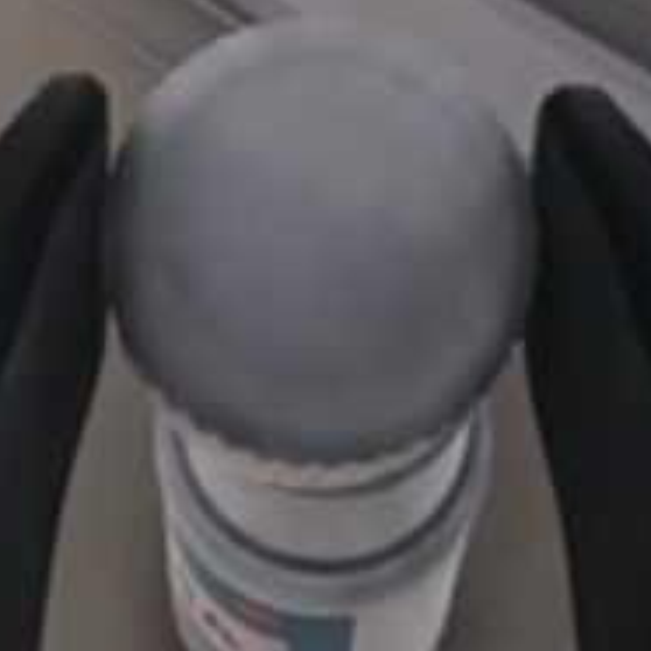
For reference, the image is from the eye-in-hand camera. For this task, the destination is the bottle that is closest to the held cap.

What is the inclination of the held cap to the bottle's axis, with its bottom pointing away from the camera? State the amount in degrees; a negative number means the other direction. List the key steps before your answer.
If it were straight, the held cap would be seen about 27° from end-on
It's seen about 12° from end-on
Its rear end leans 27 - 12 = 15° closer to the camera, so its bottom points farther from the camera
Answer: 15

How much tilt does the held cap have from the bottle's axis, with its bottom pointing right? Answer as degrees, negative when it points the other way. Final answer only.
-2

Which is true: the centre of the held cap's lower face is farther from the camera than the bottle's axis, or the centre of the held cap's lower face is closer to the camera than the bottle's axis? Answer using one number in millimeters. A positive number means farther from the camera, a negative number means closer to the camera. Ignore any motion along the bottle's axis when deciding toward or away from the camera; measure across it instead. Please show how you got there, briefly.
Bottom at [310, 270], bottle at [330, 336]
Gap along the axis ≈ 17.0 mm
Pushed straight on, it lands at [305, 354]
Its miss has a component of 20.1 px closer to the camera
Scale that way ≈ 9.83 px/mm
Offset = 20.1 / 9.83 = 2.0 mm
Answer: -2.0
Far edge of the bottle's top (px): [340, 197]
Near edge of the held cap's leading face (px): [290, 488]
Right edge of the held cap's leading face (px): [505, 290]
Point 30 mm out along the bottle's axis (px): [344, 176]
